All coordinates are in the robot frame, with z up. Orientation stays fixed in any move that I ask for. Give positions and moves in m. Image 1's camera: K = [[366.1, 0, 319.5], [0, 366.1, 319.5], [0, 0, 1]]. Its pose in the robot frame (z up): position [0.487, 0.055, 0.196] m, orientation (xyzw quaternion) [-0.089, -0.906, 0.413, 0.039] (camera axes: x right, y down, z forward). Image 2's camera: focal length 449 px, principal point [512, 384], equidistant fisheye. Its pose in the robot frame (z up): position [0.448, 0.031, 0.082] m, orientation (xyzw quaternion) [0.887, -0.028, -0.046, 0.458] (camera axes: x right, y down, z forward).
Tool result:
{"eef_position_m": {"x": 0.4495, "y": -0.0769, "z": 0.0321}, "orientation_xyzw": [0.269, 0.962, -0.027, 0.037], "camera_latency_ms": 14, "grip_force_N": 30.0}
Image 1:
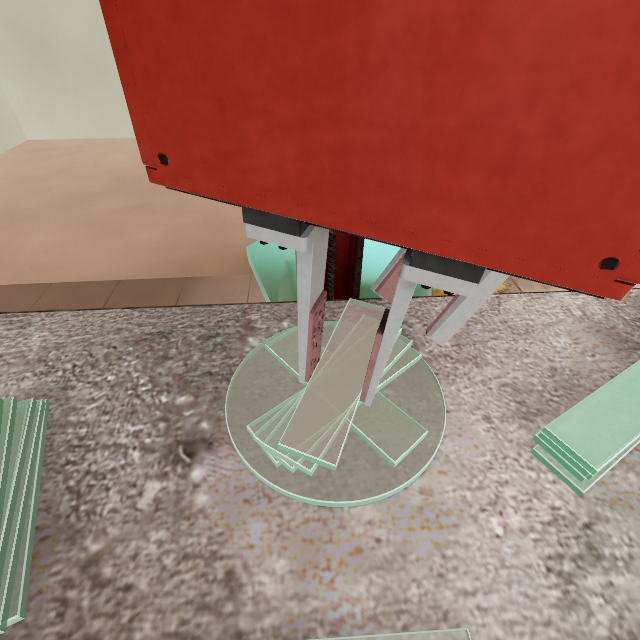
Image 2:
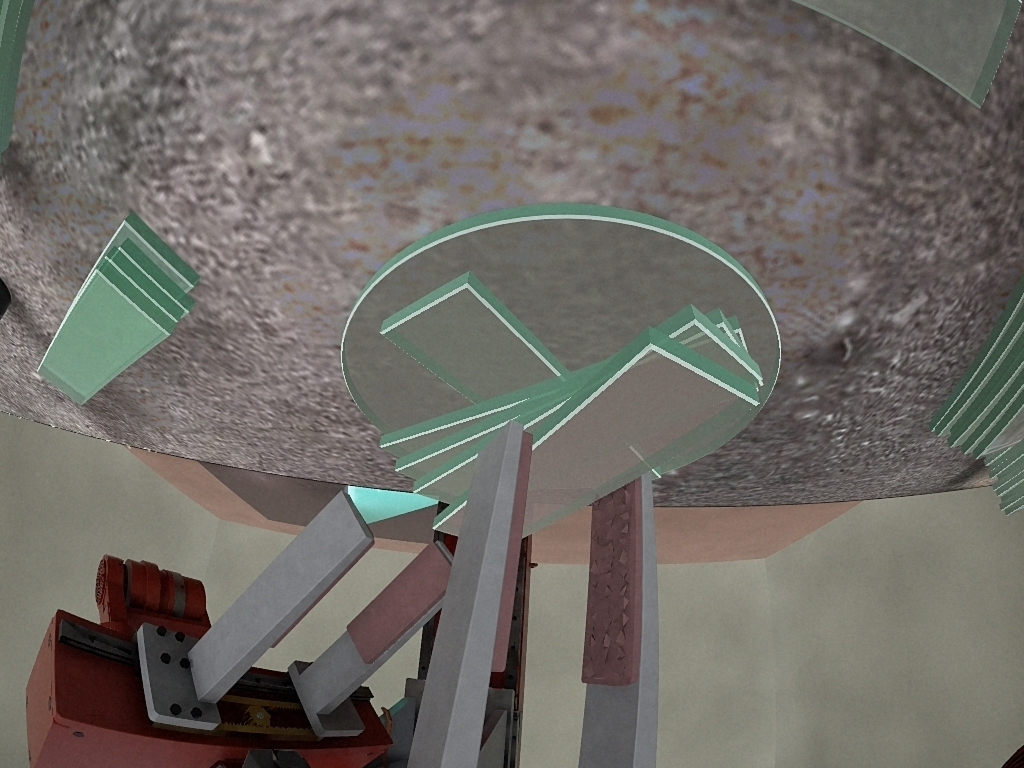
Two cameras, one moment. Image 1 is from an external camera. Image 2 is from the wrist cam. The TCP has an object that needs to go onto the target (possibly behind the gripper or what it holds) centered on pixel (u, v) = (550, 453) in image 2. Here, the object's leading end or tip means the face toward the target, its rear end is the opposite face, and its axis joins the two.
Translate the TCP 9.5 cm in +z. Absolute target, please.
{"x": 0.4495, "y": -0.0769, "z": 0.1271}

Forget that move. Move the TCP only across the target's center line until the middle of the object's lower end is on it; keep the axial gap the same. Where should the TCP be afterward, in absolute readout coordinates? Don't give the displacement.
{"x": 0.4500, "y": -0.0771, "z": 0.0321}
